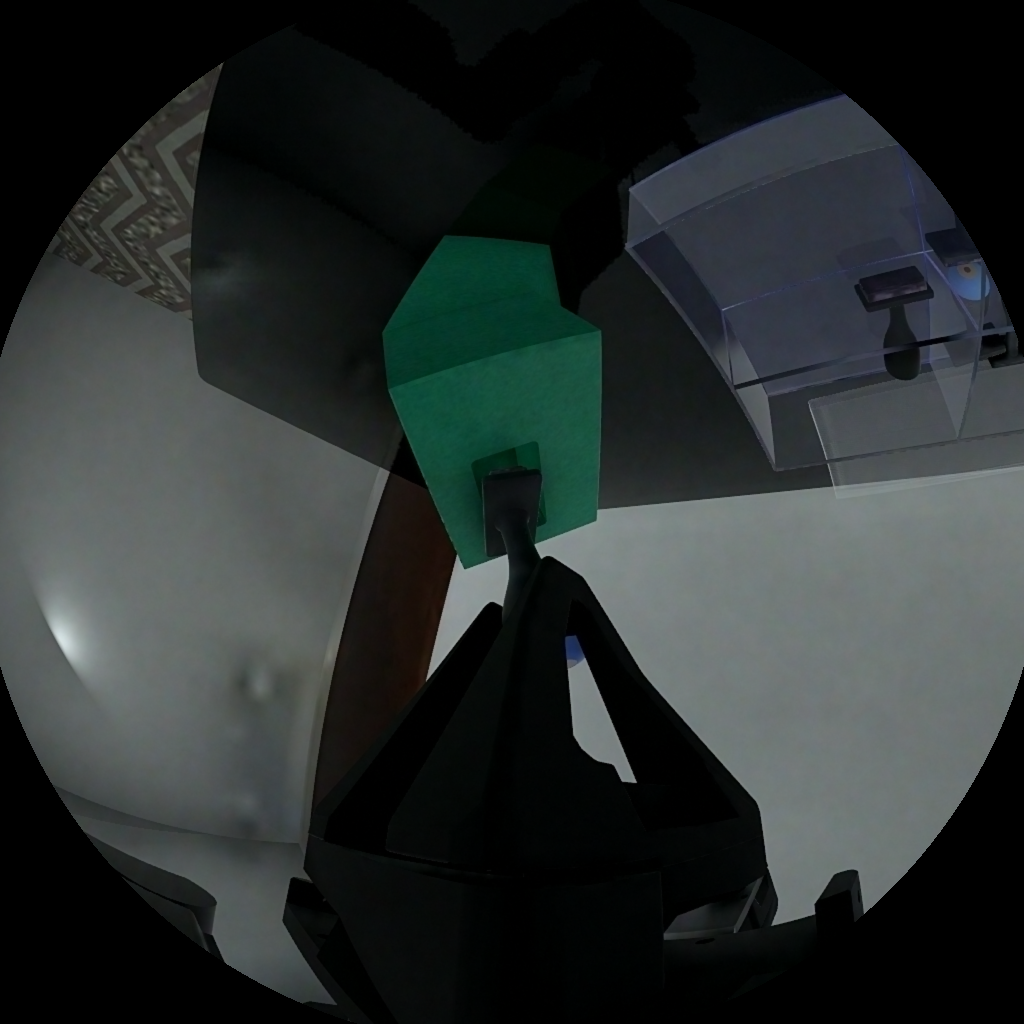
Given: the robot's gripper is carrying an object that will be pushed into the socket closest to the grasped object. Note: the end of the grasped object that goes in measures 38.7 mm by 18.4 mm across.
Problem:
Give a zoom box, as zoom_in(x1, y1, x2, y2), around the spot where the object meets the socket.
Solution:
zoom_in(370, 380, 620, 630)
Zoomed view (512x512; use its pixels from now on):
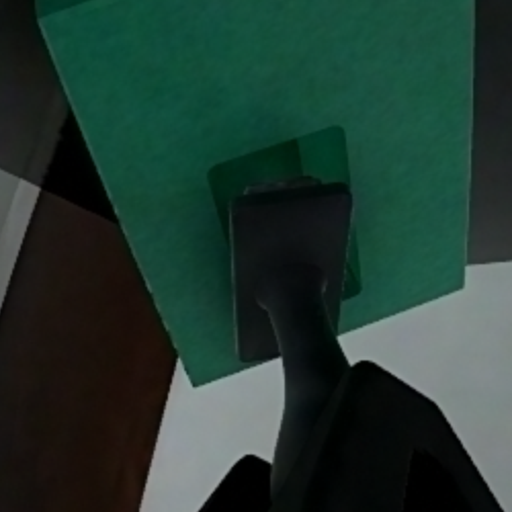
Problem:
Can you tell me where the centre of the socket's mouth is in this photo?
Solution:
[293, 239]
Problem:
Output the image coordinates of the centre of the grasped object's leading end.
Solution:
[279, 251]
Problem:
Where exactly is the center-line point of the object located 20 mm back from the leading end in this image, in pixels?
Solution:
[308, 343]
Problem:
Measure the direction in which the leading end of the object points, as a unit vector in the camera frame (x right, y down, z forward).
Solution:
[-0.23, -0.73, 0.65]
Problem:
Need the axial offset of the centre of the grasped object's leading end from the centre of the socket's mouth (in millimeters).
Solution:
2.3 mm
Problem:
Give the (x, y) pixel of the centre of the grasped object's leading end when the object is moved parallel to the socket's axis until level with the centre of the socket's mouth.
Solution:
[275, 242]
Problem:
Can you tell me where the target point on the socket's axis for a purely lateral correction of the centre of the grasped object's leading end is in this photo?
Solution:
[298, 247]
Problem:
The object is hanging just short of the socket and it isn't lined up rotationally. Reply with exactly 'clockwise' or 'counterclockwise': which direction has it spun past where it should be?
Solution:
clockwise
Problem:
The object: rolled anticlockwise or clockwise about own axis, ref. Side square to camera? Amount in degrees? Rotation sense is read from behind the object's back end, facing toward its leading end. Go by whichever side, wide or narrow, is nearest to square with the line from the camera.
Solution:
clockwise, 12 degrees
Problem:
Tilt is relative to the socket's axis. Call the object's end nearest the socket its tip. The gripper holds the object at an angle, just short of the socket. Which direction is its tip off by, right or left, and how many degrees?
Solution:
Right, 6 degrees
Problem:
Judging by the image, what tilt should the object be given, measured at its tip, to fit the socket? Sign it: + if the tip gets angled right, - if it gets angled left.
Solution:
-6°
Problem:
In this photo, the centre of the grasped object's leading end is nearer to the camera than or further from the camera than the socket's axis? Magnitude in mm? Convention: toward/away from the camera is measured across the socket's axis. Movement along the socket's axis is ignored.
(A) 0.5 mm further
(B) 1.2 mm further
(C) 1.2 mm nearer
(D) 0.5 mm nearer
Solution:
C
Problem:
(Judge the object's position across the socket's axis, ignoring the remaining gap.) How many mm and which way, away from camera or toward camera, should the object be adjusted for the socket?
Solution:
1.2 mm away from the camera.
